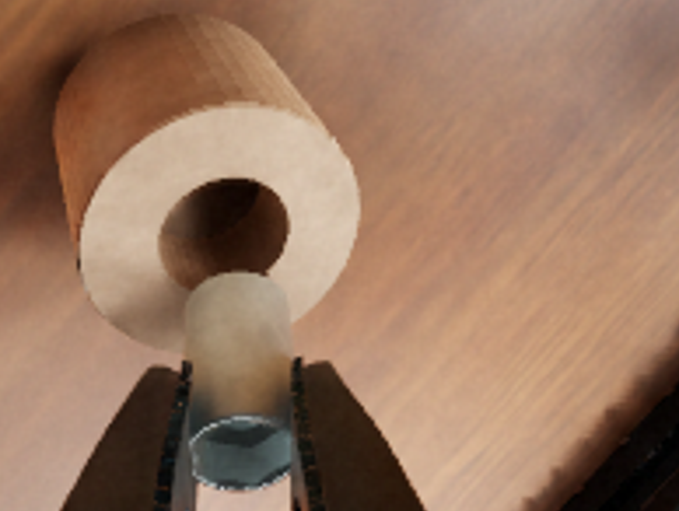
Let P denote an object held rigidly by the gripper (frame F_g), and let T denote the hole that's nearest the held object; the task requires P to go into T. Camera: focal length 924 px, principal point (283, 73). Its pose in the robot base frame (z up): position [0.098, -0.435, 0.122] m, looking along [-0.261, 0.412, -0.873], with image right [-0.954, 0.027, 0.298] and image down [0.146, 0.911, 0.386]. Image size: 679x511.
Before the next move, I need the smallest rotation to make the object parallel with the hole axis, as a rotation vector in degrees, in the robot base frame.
[7, -13, 0]

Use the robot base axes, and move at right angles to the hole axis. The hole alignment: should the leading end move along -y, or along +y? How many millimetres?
-y, 8 mm

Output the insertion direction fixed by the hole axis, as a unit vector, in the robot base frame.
[0.00, 0.00, -1.00]

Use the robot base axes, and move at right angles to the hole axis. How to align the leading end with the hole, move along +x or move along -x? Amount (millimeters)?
0 mm

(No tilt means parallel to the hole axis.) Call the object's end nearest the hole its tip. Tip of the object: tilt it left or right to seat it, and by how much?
Left by 15°

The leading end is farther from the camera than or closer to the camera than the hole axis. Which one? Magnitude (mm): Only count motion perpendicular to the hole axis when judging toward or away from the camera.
Farther, 8 mm

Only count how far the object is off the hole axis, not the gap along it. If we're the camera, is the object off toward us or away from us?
away from us
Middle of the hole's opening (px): (225, 237)
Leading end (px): (237, 307)
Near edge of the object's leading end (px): (220, 271)
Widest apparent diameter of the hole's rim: 137 px
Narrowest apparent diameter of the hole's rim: 110 px
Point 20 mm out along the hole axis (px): (273, 345)
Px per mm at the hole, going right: 8.5
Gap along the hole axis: 3 mm
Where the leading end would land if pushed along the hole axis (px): (230, 291)
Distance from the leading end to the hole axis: 8 mm
